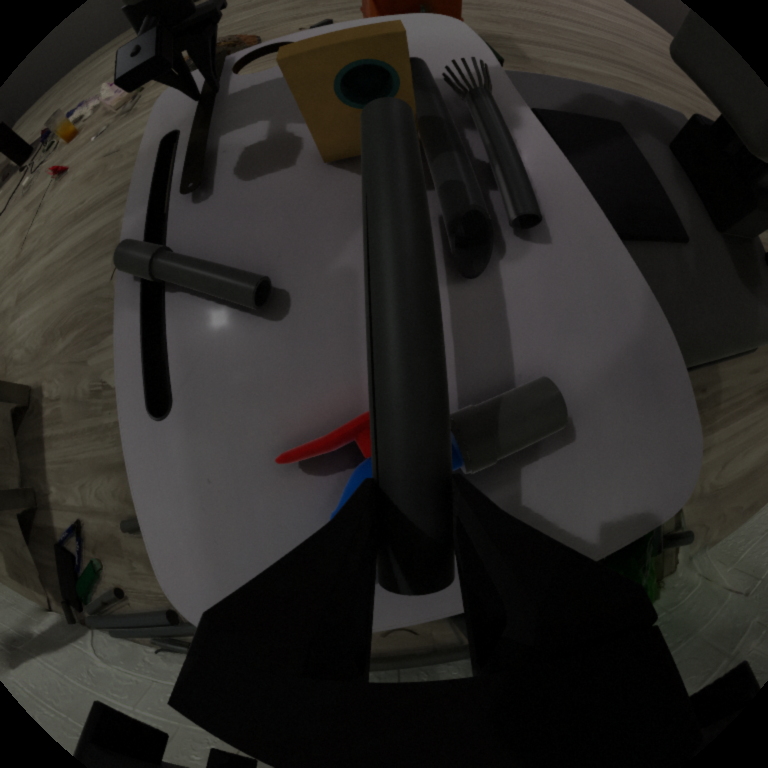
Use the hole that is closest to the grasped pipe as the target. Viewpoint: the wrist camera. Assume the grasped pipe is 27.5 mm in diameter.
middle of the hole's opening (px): (366, 85)
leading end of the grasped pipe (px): (387, 116)
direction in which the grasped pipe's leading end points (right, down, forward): [-0.05, -0.99, 0.13]
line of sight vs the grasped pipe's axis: 37°
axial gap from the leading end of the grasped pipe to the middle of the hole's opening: 40 mm
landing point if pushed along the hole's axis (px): (379, 82)
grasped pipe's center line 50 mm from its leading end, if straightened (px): (400, 180)
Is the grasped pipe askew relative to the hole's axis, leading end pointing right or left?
right
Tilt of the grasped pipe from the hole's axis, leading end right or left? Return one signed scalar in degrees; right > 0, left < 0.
3
